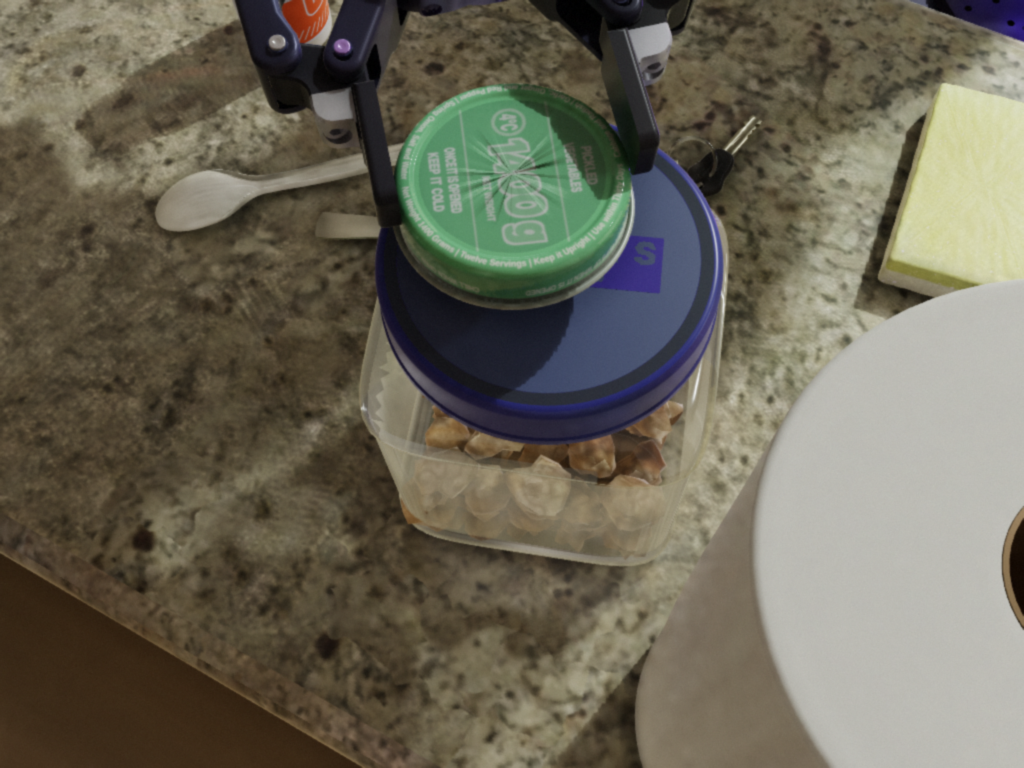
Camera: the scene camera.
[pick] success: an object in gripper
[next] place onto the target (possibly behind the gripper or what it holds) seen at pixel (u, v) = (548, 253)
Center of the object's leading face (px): (512, 205)
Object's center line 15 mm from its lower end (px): (512, 175)
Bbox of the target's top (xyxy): [376, 112, 721, 413]
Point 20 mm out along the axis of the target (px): (548, 219)
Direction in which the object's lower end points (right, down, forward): [0.01, 0.43, 0.90]
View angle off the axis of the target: 31 deg
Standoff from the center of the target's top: 23 mm
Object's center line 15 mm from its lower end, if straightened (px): (511, 177)
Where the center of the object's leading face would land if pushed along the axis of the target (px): (515, 243)

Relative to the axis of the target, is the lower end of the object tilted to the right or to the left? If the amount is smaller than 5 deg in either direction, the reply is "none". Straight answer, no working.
none

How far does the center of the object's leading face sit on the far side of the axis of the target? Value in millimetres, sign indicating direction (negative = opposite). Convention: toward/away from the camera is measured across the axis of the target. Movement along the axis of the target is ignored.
+4

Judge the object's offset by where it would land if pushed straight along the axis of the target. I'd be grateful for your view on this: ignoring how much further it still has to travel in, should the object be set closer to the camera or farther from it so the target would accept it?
closer

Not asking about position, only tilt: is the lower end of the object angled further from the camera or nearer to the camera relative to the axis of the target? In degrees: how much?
Nearer, 2 deg

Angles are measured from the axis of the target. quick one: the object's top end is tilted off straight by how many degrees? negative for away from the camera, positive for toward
-2°
